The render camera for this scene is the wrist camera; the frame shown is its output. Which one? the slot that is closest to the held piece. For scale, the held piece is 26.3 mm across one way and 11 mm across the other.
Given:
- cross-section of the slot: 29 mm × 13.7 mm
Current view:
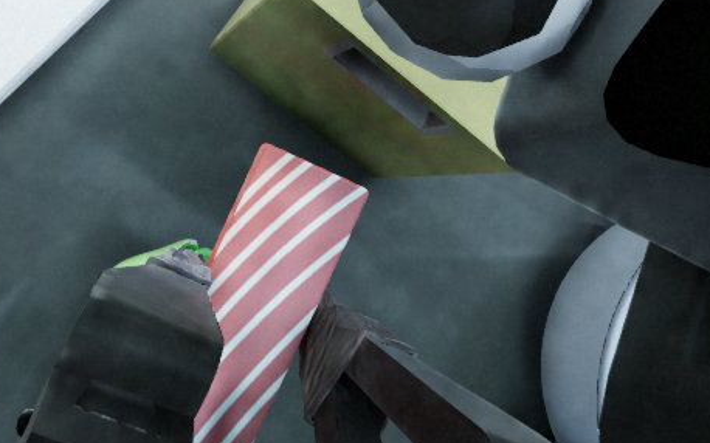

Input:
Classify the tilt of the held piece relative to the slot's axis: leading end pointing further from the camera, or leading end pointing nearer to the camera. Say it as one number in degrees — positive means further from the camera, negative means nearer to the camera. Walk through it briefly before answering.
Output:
If it were straight, the held piece would be seen about 77° from end-on
It's seen about 90° from end-on
Its rear end leans 90 - 77 = 13° further from the camera, so its leading end points nearer to the camera
So: -13

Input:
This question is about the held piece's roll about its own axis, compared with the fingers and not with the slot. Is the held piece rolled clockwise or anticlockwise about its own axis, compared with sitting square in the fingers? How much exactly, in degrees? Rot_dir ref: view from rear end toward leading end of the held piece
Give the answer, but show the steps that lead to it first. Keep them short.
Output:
Across its leading end, its midline runs from (264, 141) to (366, 188)
Square in the fingers, that would run from (265, 142) to (364, 187)
So it's rolled about 6° anticlockwise
So: Anticlockwise, 6 deg

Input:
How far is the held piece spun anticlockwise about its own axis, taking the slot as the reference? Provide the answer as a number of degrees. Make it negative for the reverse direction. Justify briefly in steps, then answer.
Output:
Across its leading end, its midline runs from (264, 141) to (366, 188)
Matched to the slot, that would run from (265, 142) to (364, 187)
So it's rolled about 7° anticlockwise
So: 7

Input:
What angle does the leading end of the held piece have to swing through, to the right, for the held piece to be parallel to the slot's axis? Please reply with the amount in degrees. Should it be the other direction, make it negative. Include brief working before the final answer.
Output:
Leading end at (315, 165)
50 mm back along its center line: (226, 359)
If it were straight, that would be at (190, 348)
The difference has a component of 36.1 px to the right
At about 4.42 px/mm, that's 36.1 / 4.42 = 8.2 mm
Its rear end leans asin(8.2 / 50) = 9° that way, so its leading end points to the left
So: 9

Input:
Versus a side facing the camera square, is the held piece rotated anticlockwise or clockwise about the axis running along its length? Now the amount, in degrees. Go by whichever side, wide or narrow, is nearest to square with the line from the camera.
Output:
Clockwise, 10 deg

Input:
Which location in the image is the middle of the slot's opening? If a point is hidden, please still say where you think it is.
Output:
(388, 90)

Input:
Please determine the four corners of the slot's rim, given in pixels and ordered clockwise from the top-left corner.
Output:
(332, 57), (354, 46), (447, 124), (419, 129)

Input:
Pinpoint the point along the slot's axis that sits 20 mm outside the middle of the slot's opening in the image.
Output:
(343, 157)

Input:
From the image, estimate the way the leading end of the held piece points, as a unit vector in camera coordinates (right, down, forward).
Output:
[0.42, -0.91, -0.02]
